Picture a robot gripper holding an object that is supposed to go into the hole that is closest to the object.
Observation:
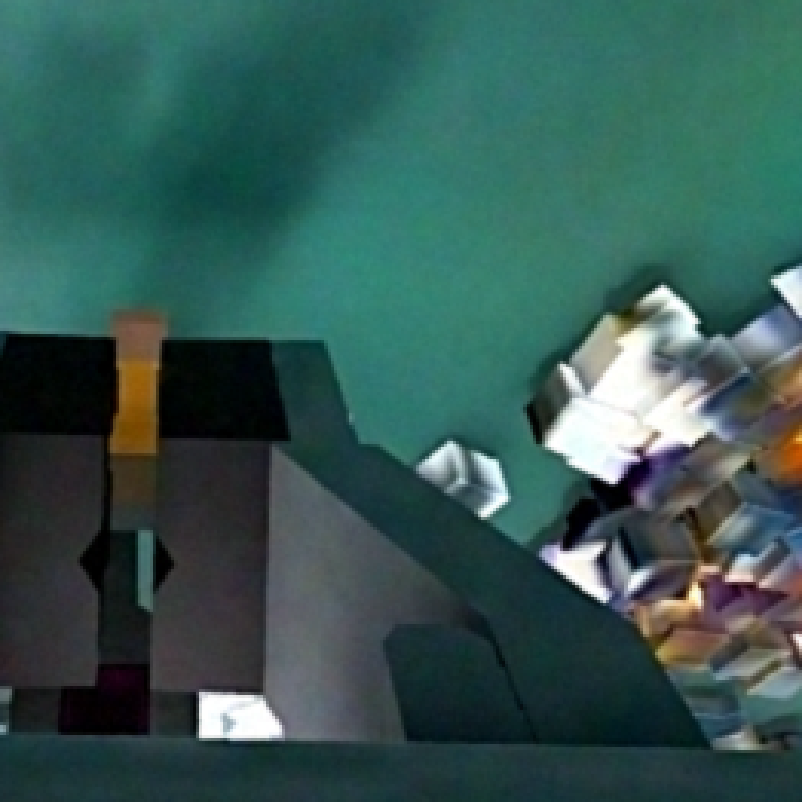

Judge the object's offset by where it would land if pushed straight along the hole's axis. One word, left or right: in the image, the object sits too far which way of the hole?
right
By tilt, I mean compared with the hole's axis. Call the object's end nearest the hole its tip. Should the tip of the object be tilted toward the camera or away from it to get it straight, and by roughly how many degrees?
Away from the camera, 22°
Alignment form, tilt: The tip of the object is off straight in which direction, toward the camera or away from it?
The tip is off straight by 22° toward the camera.
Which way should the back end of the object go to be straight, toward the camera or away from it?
Toward the camera, by 22°.
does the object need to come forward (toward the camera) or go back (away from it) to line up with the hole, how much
forward, 9.1 mm
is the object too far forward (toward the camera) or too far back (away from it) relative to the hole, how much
too far back, 9.1 mm
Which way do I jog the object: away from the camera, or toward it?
toward
